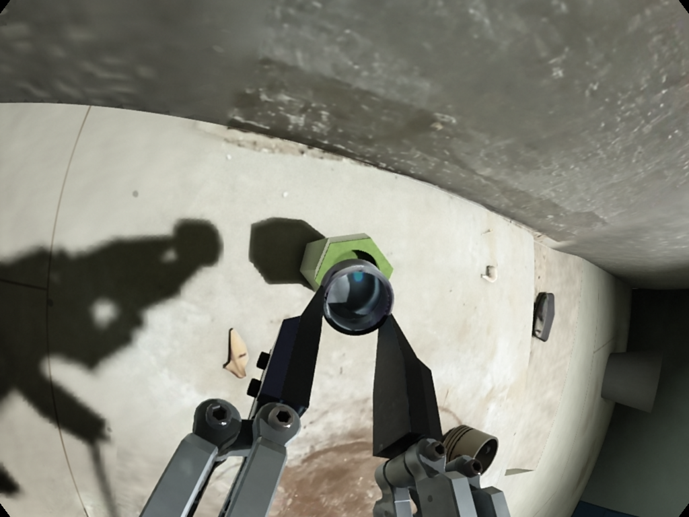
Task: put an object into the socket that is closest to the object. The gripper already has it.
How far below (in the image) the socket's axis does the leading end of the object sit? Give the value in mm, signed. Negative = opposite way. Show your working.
Leading end at (352, 290), socket at (354, 275)
Gap along the axis ≈ 43.6 mm
Pushed straight in, it lands at (345, 269)
Its miss has a component of 6.2 px up in the image
Scale that way ≈ 1.64 px/mm
Offset = 6.2 / 1.64 = 3.8 mm
Answer: -3.8

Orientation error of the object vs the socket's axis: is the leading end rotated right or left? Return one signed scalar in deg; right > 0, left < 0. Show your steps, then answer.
Leading end at (352, 290)
10 mm back along its center line: (355, 297)
If it were straight, that would be at (354, 298)
The difference has a component of 0.7 px right
At about 2.41 px/mm, that's 0.7 / 2.41 = 0.3 mm
Its back end leans asin(0.3 / 10) = 2° that way, so its leading end points left
Answer: -2
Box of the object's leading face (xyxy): [319, 258, 385, 321]
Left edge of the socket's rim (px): (328, 275)
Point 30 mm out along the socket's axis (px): (360, 289)
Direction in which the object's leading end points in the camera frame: [-0.10, -0.18, 0.98]
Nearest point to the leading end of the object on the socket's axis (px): (364, 298)
